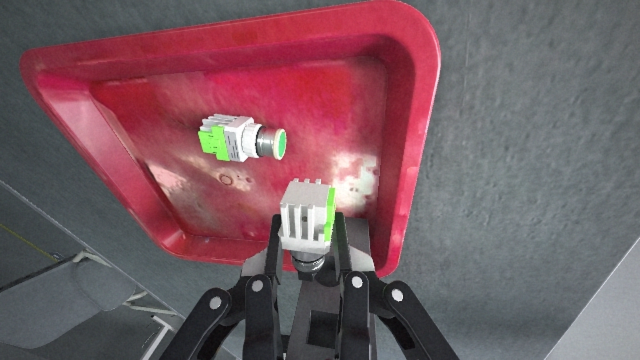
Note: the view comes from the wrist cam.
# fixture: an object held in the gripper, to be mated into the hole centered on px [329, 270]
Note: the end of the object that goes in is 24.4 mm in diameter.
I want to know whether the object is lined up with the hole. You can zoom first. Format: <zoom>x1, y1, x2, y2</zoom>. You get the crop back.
<zoom>180, 110, 390, 320</zoom>
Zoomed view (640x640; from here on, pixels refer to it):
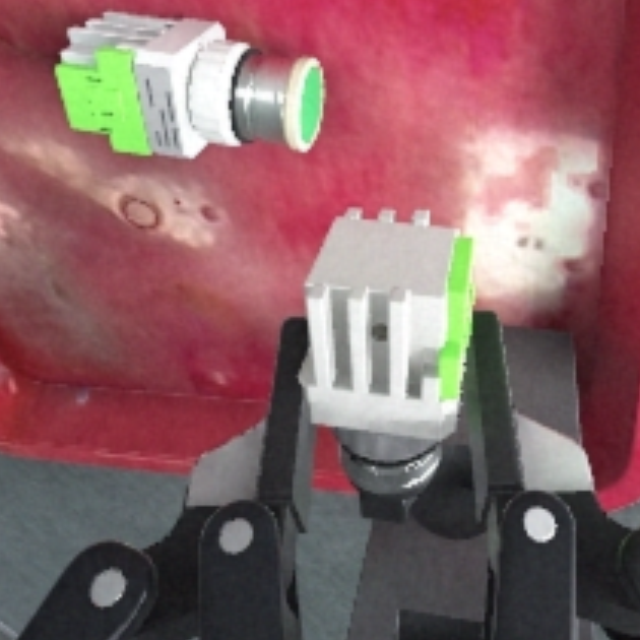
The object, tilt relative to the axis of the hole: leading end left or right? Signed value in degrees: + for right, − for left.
0
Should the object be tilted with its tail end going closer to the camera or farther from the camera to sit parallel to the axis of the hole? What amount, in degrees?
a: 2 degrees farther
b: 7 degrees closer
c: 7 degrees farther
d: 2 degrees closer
d
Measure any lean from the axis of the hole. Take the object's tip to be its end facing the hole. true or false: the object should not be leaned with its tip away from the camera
false
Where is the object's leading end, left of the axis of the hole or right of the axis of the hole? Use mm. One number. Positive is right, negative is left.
-16.9
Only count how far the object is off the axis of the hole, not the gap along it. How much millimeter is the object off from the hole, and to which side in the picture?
16.9 mm to the left
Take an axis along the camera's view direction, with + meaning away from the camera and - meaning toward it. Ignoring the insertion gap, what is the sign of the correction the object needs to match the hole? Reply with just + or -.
+
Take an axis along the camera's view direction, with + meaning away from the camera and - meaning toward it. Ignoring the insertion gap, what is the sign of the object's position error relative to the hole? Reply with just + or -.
-
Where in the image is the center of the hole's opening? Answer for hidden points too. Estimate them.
[455, 488]
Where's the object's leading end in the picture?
[390, 482]
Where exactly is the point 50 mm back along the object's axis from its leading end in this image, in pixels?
[389, 336]
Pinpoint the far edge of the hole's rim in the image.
[455, 443]
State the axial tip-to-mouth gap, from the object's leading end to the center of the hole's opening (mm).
16.1 mm
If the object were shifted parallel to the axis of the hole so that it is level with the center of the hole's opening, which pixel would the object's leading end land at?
[390, 517]
